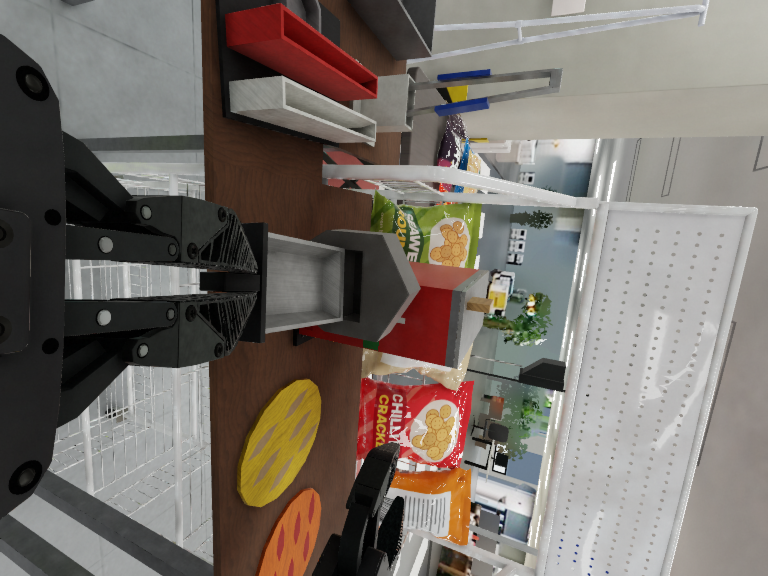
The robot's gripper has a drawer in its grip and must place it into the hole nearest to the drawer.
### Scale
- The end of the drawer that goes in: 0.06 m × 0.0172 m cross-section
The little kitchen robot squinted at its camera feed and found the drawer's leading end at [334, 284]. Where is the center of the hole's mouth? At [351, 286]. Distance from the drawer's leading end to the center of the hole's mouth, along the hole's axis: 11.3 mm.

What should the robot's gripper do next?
Swing the drawer's tail end 9.4° down in the image and 3.8° away from the camera, pivoting on its leading end. Roll it 6.0° clockwise, as seen from its tail end. Move the drawer 5.7 mm down in the image and 7.8 mm toward the camera. Then push it straight in.

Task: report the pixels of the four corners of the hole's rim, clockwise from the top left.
[342, 249], [362, 251], [359, 322], [340, 319]

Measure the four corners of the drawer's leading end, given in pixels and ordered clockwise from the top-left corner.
[327, 248], [344, 248], [342, 320], [325, 319]

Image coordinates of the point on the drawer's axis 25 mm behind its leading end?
[318, 284]

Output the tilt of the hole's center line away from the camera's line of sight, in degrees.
30.3

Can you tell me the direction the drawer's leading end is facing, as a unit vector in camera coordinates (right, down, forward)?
[0.38, 0.00, 0.92]

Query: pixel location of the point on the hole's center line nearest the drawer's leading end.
[344, 288]

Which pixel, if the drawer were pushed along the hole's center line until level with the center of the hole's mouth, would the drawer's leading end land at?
[341, 282]
